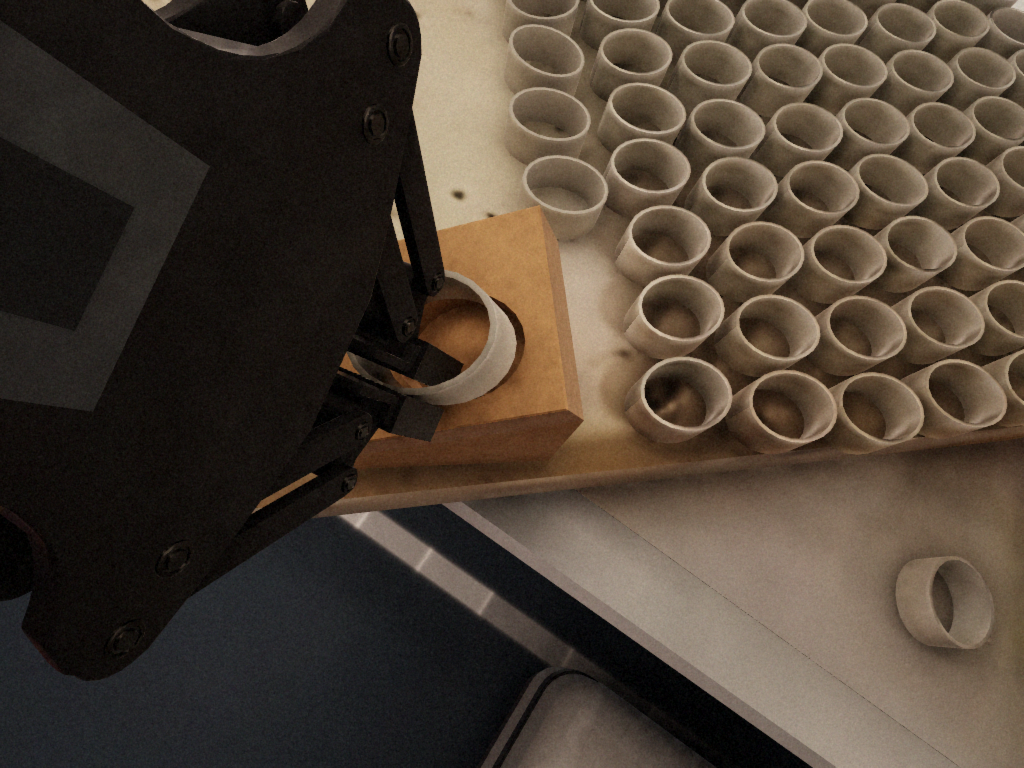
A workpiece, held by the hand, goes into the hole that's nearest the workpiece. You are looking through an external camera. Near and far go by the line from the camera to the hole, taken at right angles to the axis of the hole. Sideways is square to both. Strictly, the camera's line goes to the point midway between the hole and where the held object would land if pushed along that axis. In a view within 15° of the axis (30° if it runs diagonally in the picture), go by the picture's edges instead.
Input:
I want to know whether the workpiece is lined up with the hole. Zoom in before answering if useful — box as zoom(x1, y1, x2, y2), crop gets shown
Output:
zoom(380, 210, 610, 440)
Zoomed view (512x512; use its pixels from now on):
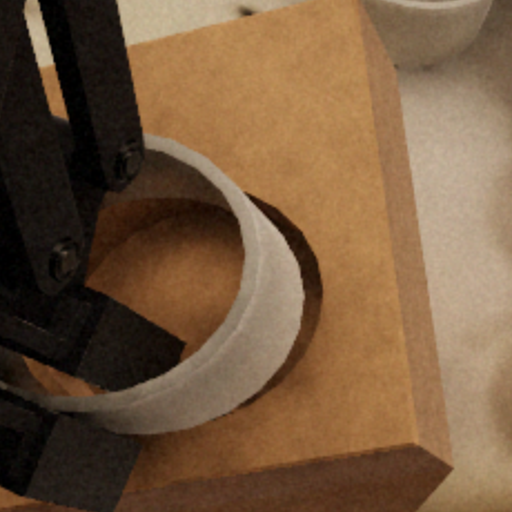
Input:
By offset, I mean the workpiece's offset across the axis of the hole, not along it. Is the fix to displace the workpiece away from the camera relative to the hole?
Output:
Yes
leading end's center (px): [149, 308]
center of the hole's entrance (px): [173, 303]
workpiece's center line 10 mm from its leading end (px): [115, 287]
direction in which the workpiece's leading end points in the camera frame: [0.24, 0.16, 0.96]
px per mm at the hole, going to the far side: 7.9
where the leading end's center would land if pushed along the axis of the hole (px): [178, 325]
